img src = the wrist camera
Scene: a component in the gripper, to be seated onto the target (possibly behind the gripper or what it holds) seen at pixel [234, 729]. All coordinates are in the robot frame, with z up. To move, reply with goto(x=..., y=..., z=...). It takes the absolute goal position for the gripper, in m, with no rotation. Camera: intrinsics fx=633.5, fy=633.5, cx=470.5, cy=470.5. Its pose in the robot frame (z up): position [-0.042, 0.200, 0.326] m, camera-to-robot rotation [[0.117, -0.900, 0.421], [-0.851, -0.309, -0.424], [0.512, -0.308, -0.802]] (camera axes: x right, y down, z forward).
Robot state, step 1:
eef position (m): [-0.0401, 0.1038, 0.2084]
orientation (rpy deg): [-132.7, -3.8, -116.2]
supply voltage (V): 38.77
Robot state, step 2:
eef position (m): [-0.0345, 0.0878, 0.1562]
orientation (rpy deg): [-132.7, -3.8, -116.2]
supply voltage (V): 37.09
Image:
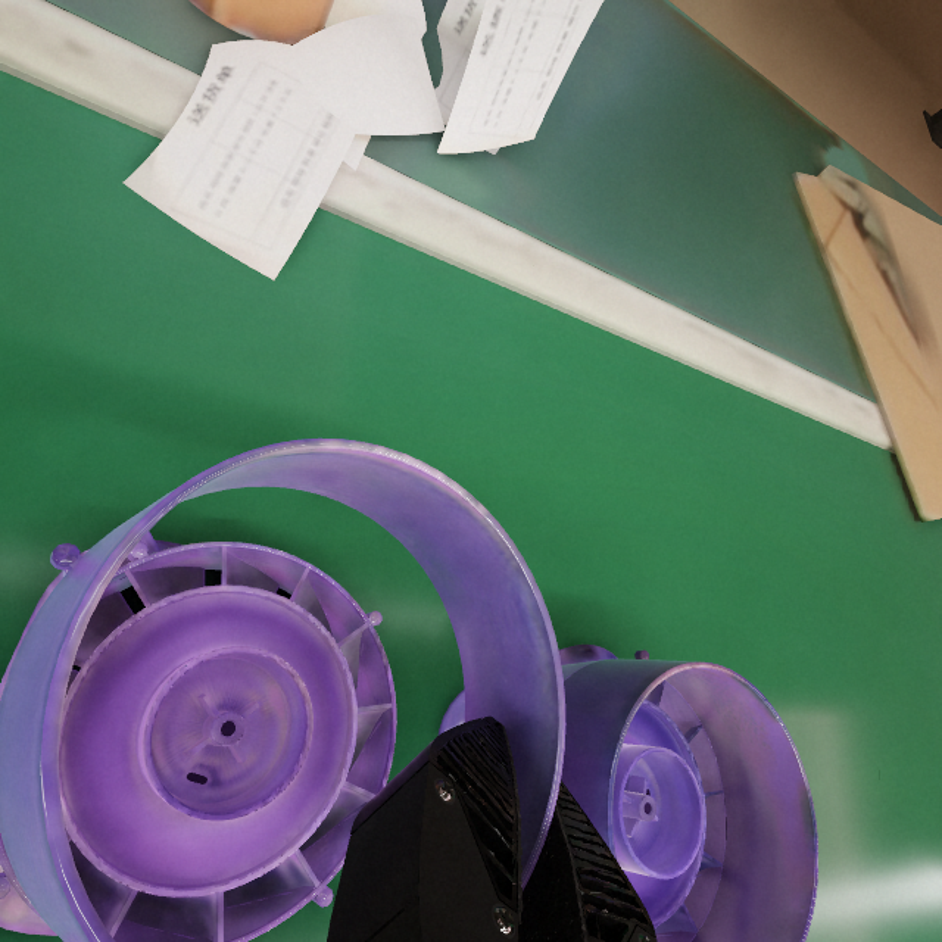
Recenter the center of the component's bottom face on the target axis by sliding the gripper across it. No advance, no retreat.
goto(x=-0.0425, y=0.0915, z=0.1562)
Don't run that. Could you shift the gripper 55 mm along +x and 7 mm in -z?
goto(x=0.0205, y=0.0878, z=0.1492)
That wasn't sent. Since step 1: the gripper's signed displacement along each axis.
[0.0056, -0.0160, -0.0522]
